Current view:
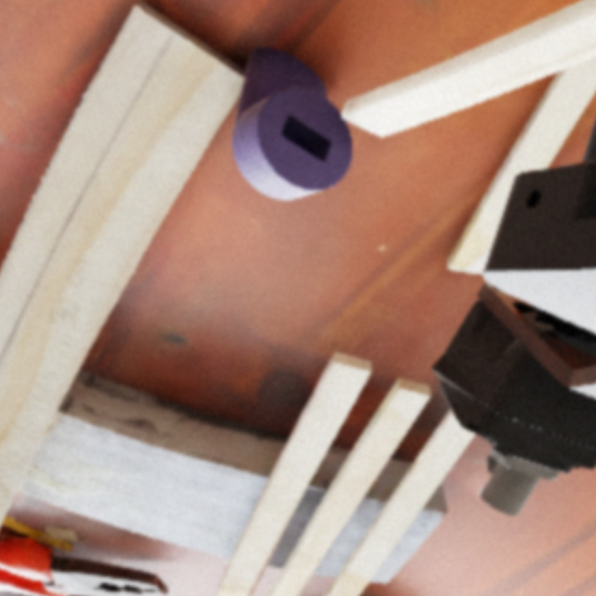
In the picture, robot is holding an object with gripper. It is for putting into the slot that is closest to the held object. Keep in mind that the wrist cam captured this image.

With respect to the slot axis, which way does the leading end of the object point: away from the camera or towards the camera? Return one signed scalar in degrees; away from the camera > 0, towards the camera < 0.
0

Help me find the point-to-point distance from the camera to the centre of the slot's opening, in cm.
33.4 cm

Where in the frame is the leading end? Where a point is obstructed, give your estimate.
[362, 119]

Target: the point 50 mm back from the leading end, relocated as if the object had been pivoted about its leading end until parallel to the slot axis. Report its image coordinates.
[439, 85]

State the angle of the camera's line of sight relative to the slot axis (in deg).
26°

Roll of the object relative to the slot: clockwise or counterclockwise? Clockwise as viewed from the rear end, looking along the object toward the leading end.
Counterclockwise

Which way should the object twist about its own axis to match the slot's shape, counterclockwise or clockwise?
Clockwise

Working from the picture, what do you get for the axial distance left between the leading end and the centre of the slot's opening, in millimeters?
10.4 mm

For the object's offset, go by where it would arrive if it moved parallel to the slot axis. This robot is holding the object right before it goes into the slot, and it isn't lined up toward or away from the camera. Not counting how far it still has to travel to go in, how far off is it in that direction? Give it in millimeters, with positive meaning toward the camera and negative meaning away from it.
-17.1 mm

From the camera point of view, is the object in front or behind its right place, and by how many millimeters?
Behind, 17.1 mm

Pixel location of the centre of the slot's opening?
[306, 138]

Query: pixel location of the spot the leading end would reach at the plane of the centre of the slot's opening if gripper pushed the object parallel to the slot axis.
[349, 125]

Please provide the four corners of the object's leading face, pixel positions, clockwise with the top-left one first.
[344, 100], [385, 121], [381, 138], [339, 117]
